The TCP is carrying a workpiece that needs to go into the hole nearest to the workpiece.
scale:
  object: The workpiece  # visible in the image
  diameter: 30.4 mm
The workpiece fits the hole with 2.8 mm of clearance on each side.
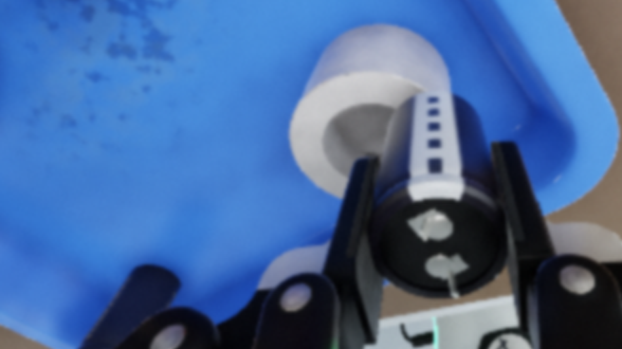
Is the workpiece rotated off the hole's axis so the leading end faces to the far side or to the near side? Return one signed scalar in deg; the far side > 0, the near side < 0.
9

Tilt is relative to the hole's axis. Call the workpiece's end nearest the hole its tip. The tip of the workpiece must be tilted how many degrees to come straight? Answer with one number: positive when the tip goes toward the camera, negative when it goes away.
+9°

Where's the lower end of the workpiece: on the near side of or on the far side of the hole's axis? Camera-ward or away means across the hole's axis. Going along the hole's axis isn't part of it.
near side

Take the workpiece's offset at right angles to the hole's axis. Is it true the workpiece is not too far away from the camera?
Yes

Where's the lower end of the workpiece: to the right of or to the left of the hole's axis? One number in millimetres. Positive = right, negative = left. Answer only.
21

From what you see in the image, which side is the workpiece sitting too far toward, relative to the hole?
The right

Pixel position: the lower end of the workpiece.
[435, 134]

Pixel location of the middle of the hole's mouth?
[373, 146]

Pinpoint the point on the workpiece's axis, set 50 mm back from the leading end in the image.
[438, 240]

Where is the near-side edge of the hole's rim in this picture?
[373, 103]

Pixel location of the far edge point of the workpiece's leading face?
[431, 174]

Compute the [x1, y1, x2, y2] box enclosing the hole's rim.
[322, 103, 423, 184]

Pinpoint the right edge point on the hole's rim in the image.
[423, 149]

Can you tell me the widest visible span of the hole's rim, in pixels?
102 px

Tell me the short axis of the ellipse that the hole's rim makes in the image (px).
80 px

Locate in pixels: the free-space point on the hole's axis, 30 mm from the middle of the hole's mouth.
[363, 209]

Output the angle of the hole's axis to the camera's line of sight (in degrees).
38 degrees

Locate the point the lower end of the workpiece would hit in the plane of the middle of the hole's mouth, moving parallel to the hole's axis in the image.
[434, 119]

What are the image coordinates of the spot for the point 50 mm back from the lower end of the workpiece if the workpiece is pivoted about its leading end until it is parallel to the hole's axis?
[442, 268]

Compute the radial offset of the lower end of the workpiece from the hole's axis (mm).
24 mm
